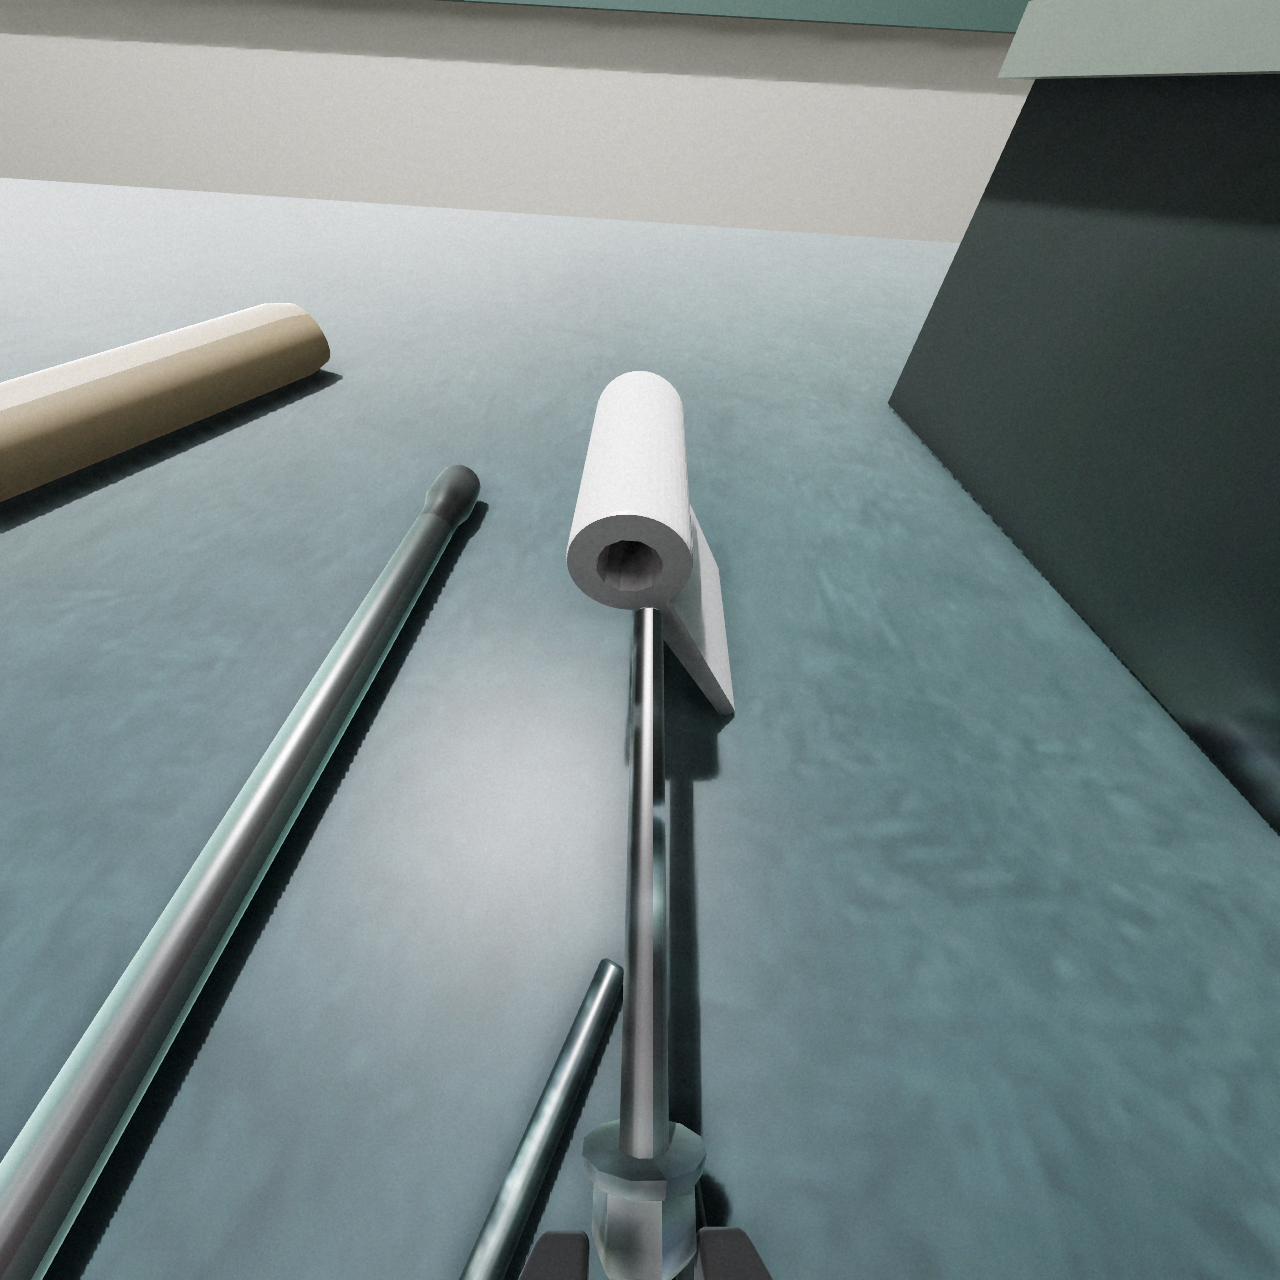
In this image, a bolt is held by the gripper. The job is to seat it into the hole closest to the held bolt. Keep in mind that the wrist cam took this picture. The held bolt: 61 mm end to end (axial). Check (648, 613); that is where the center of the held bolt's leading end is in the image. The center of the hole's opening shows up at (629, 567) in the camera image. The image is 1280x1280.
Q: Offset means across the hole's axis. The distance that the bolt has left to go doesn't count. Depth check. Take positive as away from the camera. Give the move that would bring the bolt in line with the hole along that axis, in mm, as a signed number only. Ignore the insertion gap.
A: -4.9
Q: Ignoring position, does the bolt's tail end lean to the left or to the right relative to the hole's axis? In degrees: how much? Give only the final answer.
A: right, 1 deg
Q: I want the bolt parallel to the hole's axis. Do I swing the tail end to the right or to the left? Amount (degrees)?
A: left, 1 deg
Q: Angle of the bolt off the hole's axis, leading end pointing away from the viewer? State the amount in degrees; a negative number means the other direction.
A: -10
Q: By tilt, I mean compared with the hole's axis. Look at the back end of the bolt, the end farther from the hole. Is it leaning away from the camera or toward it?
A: Away
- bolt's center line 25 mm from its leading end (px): (646, 791)
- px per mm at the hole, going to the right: 7.0
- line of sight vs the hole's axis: 42 deg
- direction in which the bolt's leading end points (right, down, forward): [0.02, -0.87, 0.48]
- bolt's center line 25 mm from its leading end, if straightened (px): (643, 780)
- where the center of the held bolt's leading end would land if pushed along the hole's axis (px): (648, 592)
